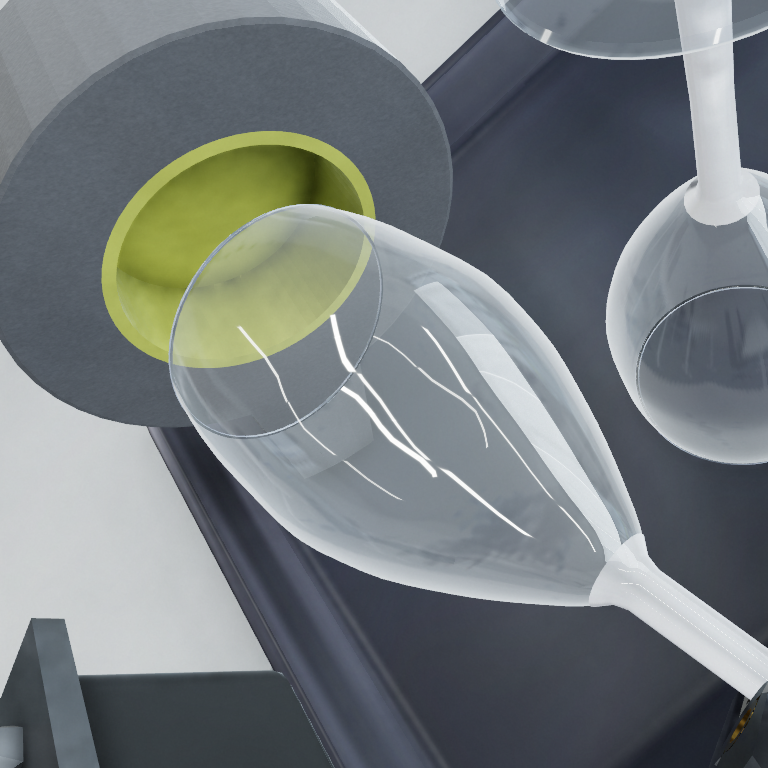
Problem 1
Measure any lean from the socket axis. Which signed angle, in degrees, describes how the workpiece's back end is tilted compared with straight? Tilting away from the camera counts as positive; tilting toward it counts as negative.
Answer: -5°
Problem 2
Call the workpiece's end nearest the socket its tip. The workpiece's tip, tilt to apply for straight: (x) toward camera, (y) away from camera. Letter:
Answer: x
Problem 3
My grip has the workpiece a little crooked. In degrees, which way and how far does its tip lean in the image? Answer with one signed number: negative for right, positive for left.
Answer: 16°
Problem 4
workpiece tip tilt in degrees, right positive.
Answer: -16
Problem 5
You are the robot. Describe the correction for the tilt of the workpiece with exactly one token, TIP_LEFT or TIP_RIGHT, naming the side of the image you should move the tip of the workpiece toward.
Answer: TIP_RIGHT
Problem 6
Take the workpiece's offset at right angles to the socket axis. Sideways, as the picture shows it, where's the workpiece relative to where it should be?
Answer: Too far left
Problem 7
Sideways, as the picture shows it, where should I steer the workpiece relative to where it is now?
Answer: Further right
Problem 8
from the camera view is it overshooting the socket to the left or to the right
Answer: to the left
